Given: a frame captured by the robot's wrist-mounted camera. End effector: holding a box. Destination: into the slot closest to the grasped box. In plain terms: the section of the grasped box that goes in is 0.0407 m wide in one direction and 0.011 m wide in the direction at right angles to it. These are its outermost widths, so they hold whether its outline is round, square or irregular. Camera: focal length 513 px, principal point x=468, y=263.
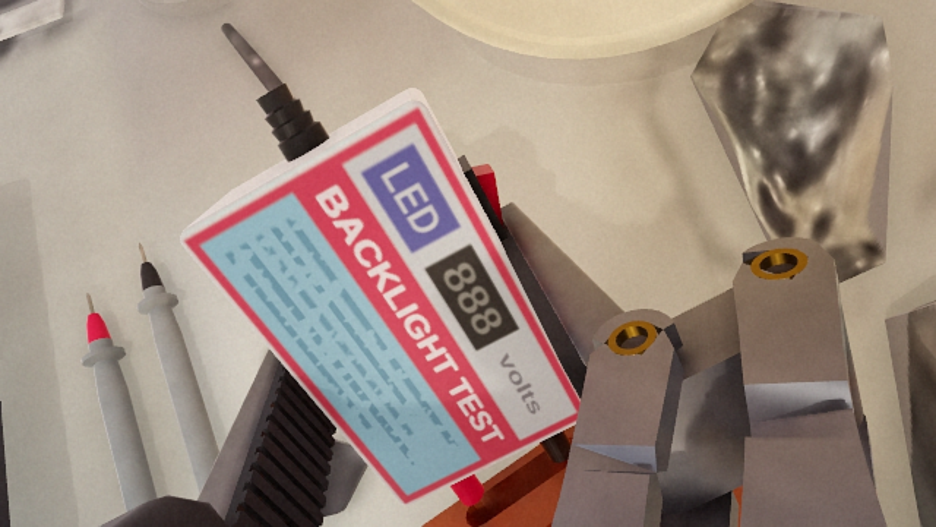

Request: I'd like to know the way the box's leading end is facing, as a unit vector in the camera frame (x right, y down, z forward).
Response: [0.46, 0.79, 0.39]
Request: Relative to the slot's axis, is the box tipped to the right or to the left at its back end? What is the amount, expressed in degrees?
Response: Right, 2°
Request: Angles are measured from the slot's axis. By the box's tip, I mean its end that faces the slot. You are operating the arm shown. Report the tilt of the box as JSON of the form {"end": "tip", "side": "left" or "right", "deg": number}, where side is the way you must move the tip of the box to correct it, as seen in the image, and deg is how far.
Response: {"end": "tip", "side": "right", "deg": 2}
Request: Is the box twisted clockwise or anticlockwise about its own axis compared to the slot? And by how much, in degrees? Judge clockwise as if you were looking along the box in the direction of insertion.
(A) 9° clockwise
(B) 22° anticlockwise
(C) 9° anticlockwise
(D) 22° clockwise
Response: A
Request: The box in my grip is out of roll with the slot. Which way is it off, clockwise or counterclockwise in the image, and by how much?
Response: Clockwise, by 9°.
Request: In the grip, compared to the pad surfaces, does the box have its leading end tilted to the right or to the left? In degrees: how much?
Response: 0°
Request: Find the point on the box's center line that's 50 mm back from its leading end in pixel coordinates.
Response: x=435, y=352
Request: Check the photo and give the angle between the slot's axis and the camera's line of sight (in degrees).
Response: 53°
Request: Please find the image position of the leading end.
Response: x=516, y=472
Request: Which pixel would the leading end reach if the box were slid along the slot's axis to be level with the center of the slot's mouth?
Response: x=521, y=480
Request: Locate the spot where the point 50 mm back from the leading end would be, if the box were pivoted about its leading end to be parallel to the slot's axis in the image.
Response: x=423, y=346
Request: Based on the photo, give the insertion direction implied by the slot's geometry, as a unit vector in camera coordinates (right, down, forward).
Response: [0.54, 0.80, 0.26]
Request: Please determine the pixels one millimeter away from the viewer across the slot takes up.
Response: 2.1
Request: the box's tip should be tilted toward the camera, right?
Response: yes
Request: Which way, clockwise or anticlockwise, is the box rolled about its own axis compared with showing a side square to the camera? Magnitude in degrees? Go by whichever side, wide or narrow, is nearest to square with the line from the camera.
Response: Clockwise, 15°
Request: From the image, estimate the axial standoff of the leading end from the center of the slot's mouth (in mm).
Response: 3 mm
